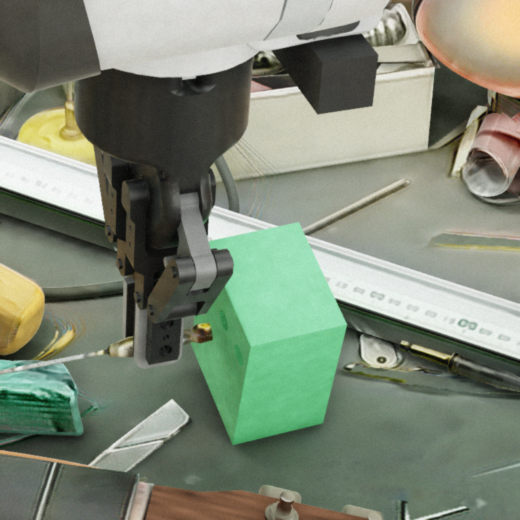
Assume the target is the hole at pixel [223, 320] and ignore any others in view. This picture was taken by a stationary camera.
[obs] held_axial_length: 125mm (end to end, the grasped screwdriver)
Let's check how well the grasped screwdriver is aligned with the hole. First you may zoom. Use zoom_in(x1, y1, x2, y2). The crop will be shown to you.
zoom_in(160, 270, 260, 370)
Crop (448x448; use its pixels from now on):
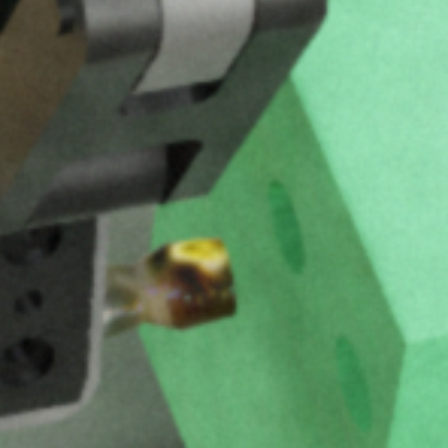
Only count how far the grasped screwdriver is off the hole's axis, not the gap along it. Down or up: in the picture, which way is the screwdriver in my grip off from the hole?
down
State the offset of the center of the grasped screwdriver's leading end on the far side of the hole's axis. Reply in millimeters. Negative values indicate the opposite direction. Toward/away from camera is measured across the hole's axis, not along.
+7.2
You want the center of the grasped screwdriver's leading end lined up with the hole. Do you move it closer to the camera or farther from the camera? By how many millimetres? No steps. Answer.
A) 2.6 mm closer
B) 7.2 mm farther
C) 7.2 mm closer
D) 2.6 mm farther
C
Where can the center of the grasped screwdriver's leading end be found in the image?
(232, 275)
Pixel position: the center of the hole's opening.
(286, 227)
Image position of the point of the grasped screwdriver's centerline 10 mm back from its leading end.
(142, 292)
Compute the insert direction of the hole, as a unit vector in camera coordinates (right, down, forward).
[0.93, -0.20, 0.30]
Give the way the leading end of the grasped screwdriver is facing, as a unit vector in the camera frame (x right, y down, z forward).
[0.93, -0.17, 0.32]
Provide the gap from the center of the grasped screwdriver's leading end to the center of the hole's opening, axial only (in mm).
4.9 mm
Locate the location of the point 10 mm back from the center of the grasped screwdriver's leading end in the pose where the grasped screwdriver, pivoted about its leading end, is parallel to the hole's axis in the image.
(142, 295)
